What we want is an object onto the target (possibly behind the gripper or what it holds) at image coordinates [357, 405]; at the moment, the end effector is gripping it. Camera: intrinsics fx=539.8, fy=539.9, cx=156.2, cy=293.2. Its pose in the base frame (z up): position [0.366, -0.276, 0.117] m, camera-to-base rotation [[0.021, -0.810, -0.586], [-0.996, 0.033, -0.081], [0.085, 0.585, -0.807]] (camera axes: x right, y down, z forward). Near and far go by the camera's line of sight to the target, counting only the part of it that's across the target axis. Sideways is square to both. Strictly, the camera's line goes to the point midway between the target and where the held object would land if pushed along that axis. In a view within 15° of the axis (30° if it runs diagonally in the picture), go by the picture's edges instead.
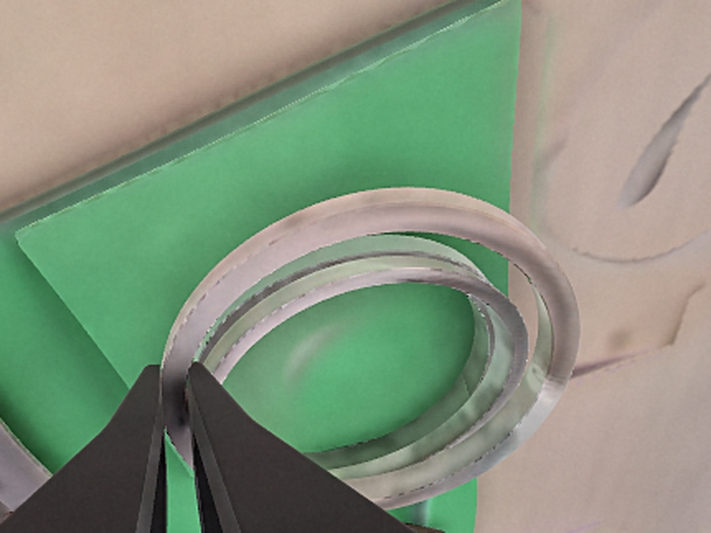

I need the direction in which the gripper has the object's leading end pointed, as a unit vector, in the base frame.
[-0.04, -0.05, -1.00]
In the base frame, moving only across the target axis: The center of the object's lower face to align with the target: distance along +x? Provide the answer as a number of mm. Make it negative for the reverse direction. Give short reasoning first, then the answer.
Move right ≈ -3.6 mm, along [0.53, -0.85, 0.00]
Move to the far side ≈ 22.7 mm, along [-0.85, -0.53, 0.00]
x: -3.6 × 0.53 + 22.7 × -0.85 = -21.2 mm
Answer: -21.2
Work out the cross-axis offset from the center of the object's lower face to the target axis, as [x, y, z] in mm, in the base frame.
[-21.2, -8.8, 0.0]
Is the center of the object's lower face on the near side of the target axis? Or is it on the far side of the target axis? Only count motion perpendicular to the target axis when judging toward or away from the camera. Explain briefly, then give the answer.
Leading end at [358, 373], target at [357, 405]
Gap along the axis ≈ 9.5 mm
Pushed straight on, it lands at [343, 345]
Its miss has a component of 61.2 px to the near side
Scale that way ≈ 2.7 px/mm
Offset = 61.2 / 2.7 = 22.7 mm
Answer: near side
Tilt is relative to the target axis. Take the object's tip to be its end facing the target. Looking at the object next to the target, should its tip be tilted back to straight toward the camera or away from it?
Its tip should be tilted back toward the camera.
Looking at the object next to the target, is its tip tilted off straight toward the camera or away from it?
Its tip is tilted off away from the camera.
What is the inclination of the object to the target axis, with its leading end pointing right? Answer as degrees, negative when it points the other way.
1
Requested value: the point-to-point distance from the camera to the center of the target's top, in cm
15.2 cm
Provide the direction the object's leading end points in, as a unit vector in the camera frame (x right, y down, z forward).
[-0.04, -0.55, 0.83]
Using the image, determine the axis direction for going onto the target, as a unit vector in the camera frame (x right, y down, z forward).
[-0.08, -0.59, 0.81]
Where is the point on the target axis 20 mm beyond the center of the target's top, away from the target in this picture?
[391, 471]
